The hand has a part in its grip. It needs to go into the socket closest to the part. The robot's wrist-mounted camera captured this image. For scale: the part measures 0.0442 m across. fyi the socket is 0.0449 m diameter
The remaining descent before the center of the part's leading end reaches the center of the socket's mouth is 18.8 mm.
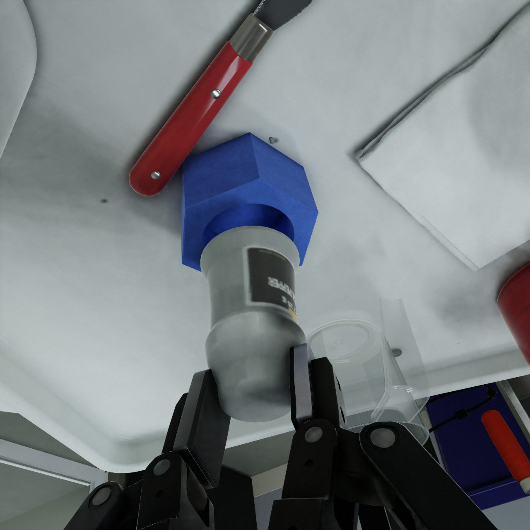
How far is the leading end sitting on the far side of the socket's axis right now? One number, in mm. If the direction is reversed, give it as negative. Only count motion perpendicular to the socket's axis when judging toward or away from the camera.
-4.8
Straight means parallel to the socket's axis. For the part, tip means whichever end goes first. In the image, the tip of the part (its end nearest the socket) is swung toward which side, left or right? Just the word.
right
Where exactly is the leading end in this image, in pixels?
[250, 261]
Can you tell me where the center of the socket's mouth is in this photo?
[248, 239]
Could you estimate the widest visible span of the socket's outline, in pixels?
93 px
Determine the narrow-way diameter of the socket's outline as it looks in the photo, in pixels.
67 px
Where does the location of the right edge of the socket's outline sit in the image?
[294, 232]
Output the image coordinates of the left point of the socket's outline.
[202, 247]
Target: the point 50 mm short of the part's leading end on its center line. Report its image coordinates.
[256, 356]
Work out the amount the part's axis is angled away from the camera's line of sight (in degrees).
46.4°
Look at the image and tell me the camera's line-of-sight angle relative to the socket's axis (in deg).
44.0°
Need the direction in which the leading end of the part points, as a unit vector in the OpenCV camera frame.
[-0.07, -0.73, 0.68]
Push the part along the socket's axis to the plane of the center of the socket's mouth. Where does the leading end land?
[245, 233]
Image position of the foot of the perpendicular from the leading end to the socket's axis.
[253, 268]
